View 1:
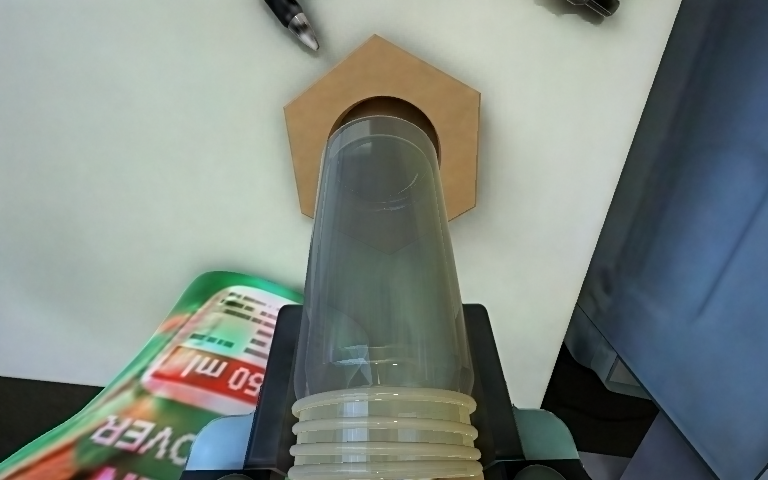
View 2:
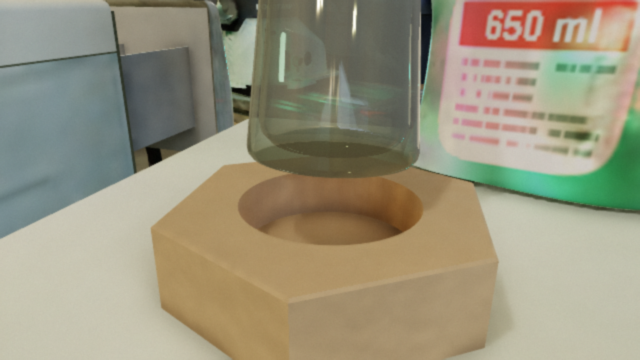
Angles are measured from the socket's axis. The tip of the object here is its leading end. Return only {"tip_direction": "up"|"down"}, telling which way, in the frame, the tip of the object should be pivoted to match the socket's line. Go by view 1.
{"tip_direction": "down"}

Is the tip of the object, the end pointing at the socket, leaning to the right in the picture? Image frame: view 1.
No

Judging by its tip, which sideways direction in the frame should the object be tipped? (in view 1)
Right
